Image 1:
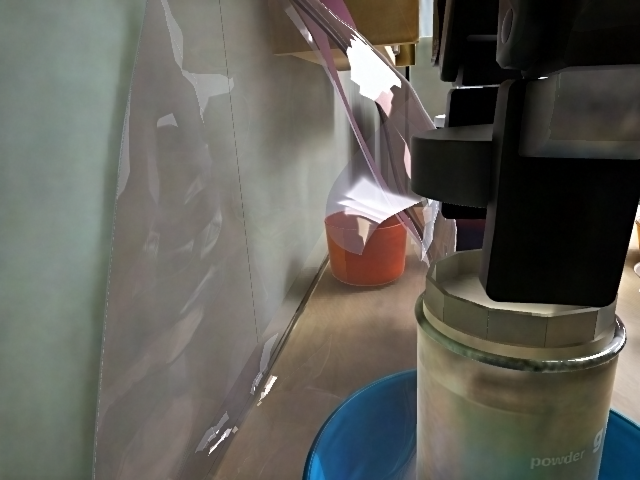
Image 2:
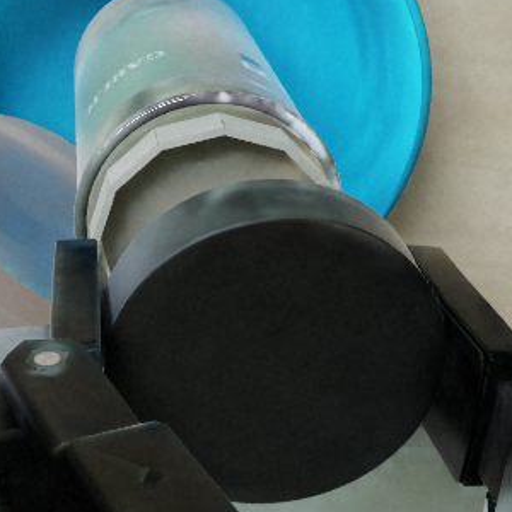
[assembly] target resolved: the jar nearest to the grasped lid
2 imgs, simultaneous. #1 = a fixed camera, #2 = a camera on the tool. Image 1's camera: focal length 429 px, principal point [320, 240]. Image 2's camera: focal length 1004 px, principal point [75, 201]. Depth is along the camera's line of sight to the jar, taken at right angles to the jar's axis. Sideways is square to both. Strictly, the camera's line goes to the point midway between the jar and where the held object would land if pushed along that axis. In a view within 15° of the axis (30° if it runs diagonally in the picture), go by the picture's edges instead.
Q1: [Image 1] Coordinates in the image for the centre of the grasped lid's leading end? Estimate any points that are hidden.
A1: [520, 184]

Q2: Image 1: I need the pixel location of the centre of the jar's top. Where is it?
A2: [513, 275]

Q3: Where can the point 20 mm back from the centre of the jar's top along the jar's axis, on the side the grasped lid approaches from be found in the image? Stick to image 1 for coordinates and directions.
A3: [520, 199]

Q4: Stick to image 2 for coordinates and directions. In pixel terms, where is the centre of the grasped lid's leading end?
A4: [259, 325]

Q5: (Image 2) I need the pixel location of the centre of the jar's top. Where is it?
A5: [216, 245]

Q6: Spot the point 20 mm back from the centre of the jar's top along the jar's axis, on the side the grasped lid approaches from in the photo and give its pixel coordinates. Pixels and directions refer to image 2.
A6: [233, 303]

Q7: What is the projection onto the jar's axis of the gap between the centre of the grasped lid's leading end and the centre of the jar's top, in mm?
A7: 24.3 mm

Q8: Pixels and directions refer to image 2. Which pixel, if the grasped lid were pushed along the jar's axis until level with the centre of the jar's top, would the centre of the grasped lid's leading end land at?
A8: [234, 252]

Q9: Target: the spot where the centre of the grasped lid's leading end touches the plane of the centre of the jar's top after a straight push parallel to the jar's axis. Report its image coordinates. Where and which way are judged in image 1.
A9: [512, 281]

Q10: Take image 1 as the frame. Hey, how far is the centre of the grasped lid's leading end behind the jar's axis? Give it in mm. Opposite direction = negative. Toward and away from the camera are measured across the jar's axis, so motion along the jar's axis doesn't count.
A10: -3.6

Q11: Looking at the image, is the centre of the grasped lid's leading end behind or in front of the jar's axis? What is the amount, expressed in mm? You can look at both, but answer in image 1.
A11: in front, 3.6 mm

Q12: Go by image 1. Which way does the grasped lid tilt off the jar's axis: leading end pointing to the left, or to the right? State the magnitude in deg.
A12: 0 degrees

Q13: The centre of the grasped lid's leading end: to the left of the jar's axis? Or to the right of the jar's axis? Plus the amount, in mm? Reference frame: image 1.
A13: left, 0.3 mm

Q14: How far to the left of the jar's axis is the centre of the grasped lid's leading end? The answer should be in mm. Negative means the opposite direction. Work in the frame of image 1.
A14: 0.3

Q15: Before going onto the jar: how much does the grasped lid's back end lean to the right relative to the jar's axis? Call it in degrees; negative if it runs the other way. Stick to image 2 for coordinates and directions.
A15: 0
